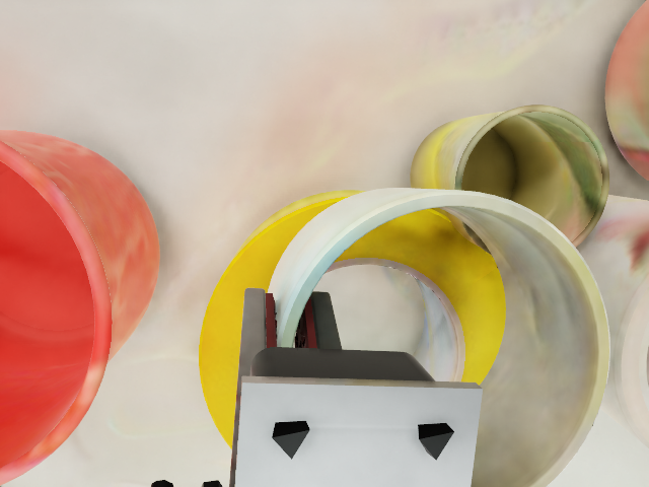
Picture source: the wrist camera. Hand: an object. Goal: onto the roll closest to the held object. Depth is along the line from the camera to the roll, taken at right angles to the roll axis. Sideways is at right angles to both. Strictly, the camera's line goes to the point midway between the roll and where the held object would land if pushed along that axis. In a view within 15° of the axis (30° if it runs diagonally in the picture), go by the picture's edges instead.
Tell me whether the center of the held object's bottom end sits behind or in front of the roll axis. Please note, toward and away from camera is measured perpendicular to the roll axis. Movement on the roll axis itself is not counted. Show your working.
Leading end at (394, 318), roll at (363, 359)
Gap along the axis ≈ 32.9 mm
Pushed straight on, it lands at (378, 294)
Its miss has a component of 51.5 px toward the viewer
Scale that way ≈ 2.33 px/mm
Offset = 51.5 / 2.33 = 22.1 mm
Answer: In front
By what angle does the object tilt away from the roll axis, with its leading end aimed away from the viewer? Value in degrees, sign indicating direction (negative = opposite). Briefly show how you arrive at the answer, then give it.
Leading end at (394, 318)
50 mm back along its center line: (445, 362)
If it were straight, that would be at (431, 373)
The difference has a component of 3.3 px toward the viewer
At about 3.53 px/mm, that's 3.3 / 3.53 = 0.9 mm
Its back end leans asin(0.9 / 50) = 1° that way, so its leading end points away from the viewer
Answer: 1
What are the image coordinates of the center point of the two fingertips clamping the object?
(284, 316)
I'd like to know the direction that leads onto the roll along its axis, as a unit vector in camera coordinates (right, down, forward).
[-0.07, -0.17, 0.98]
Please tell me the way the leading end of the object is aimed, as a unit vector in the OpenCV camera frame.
[-0.15, -0.11, 0.98]
